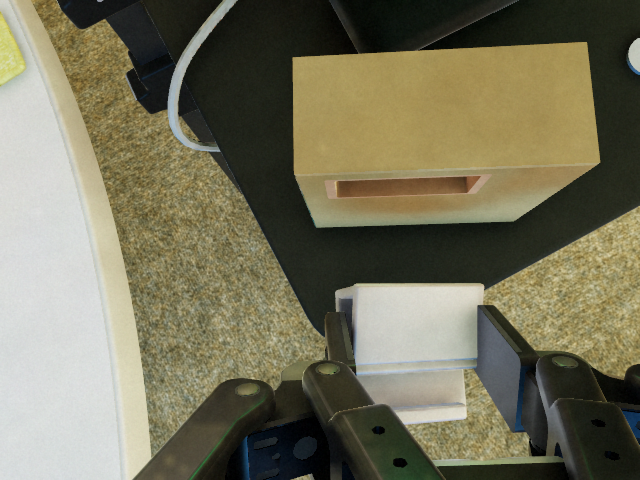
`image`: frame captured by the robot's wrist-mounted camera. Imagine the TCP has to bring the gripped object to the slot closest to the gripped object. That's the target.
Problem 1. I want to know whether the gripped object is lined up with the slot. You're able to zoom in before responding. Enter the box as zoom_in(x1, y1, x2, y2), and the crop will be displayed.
zoom_in(230, 100, 610, 480)
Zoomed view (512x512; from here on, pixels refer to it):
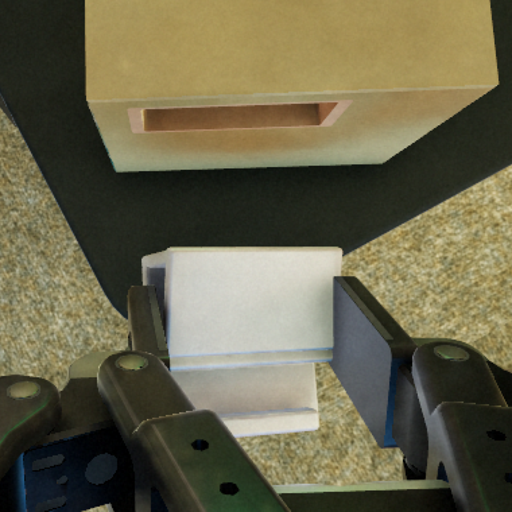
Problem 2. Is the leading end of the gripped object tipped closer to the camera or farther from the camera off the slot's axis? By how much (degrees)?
0°
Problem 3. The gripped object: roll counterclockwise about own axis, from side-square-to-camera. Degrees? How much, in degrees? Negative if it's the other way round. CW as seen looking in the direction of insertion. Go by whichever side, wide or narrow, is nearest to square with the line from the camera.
-27
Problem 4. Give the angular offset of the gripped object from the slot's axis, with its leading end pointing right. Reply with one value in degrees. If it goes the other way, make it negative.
-1
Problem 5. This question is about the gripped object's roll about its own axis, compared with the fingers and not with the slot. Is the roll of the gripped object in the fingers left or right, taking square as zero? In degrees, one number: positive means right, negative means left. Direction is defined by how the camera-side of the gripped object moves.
16
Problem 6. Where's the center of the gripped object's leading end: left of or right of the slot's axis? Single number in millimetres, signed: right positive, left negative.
-0.1
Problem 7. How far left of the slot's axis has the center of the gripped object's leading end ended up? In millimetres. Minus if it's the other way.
0.1
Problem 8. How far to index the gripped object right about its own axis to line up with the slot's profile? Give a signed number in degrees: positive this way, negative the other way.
-21
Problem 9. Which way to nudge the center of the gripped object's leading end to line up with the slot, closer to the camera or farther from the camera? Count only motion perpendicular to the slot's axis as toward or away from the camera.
closer
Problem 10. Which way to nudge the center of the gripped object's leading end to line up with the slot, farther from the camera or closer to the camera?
closer
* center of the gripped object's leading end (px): (240, 250)
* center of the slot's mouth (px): (234, 117)
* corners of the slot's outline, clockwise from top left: (140, 109), (339, 102), (319, 125), (143, 131)
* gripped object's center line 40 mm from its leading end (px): (251, 427)
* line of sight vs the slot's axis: 75°
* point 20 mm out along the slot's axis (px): (238, 201)
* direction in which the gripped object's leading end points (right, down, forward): [-0.03, -0.98, 0.17]
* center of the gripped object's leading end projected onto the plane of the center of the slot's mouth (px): (234, 122)
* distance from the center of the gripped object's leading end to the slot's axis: 3.9 mm
